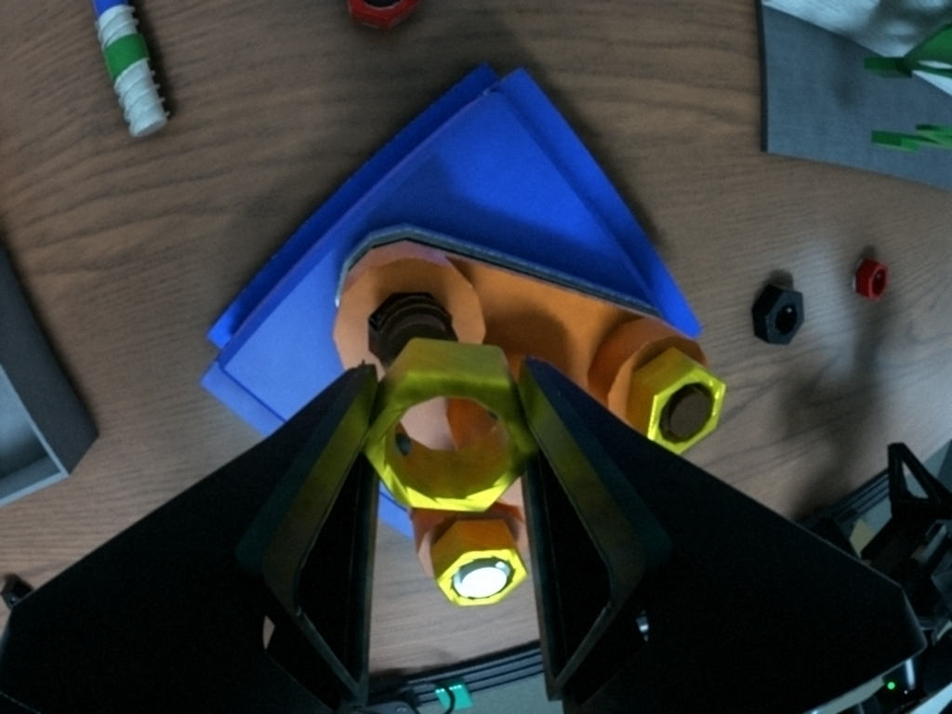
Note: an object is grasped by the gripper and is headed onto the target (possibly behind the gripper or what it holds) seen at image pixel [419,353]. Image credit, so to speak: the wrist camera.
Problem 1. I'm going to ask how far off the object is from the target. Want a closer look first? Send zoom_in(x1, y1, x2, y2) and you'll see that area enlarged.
zoom_in(330, 270, 570, 510)
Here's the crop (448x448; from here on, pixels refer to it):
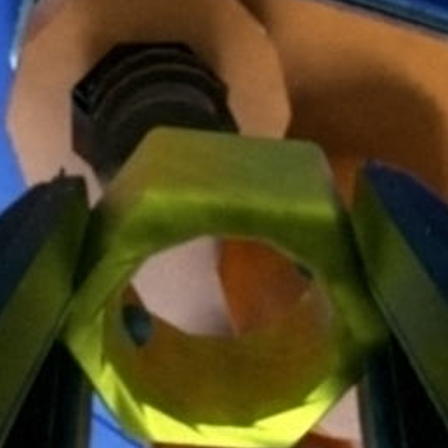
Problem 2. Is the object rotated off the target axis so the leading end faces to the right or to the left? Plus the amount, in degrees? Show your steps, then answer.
Leading end at (221, 254)
10 mm back along its center line: (221, 303)
If it were straight, that would be at (236, 301)
The difference has a component of 14.8 px to the left
At about 9.77 px/mm, that's 14.8 / 9.77 = 1.5 mm
Its back end leans asin(1.5 / 10) = 9° that way, so its leading end points to the right
=> 9 degrees right
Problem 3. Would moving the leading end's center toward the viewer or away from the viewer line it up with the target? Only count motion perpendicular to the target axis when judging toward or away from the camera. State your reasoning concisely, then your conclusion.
Leading end at (221, 254), target at (166, 155)
Gap along the axis ≈ 20.4 mm
Pushed straight on, it lands at (196, 180)
Its miss has a component of 32.6 px away from the viewer
Scale that way ≈ 6.93 px/mm
Offset = 32.6 / 6.93 = 4.7 mm
=> toward
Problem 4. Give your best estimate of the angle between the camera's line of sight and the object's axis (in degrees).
30
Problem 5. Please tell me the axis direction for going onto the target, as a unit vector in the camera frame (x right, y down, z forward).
[-0.21, -0.39, 0.90]
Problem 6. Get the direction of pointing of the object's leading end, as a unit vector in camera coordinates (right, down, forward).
[-0.06, -0.41, 0.91]
